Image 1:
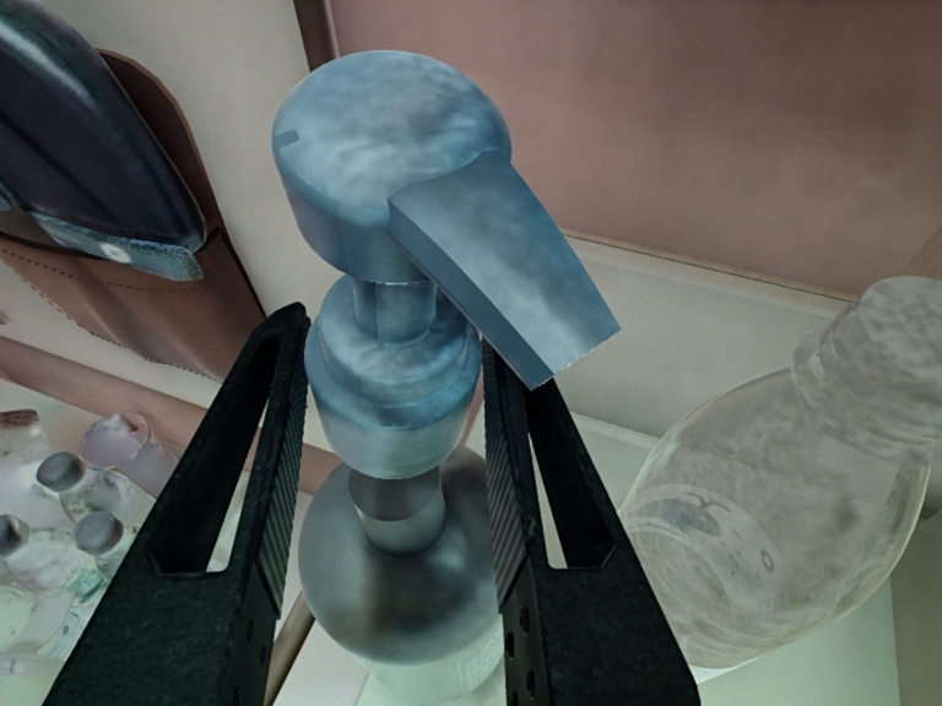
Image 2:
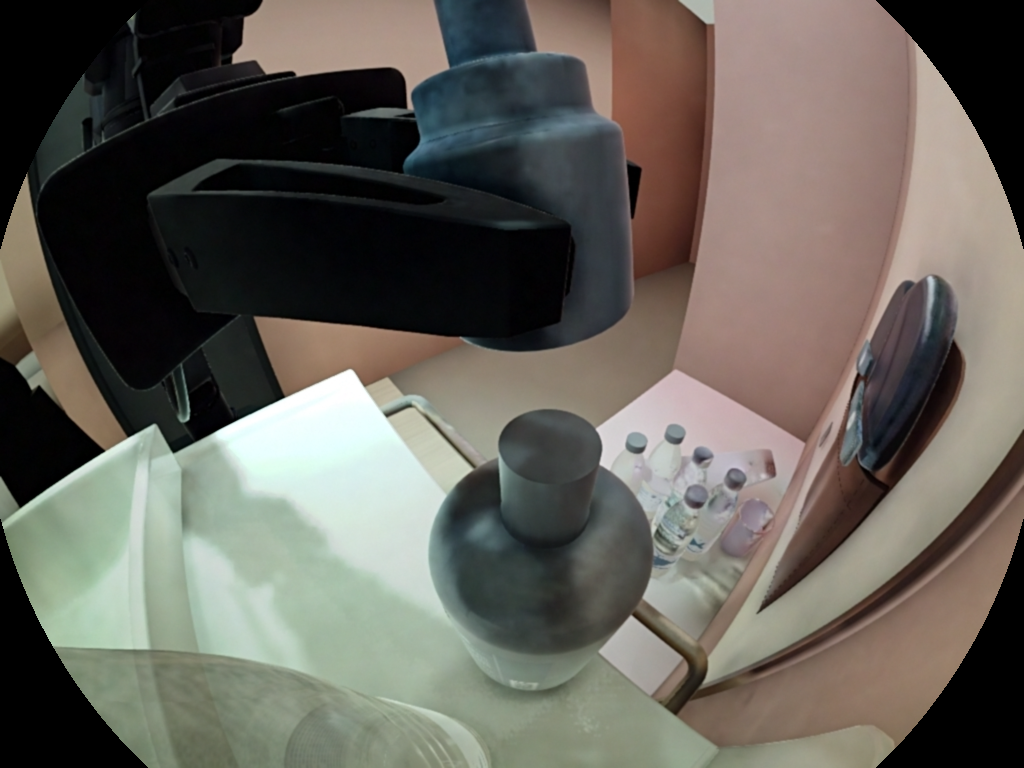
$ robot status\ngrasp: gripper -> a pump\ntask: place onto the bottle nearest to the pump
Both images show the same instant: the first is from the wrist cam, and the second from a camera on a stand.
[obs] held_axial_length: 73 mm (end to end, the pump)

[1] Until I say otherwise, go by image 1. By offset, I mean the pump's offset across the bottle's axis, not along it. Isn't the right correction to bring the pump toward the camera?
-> No

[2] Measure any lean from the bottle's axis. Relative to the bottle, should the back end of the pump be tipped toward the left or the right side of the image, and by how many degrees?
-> Toward the left side, 5 degrees

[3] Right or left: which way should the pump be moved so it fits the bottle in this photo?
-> left

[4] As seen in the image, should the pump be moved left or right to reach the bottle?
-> Left

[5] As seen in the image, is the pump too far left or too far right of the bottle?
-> Too far right

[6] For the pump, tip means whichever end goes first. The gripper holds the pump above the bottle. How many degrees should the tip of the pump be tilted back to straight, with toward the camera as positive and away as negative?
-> +9°
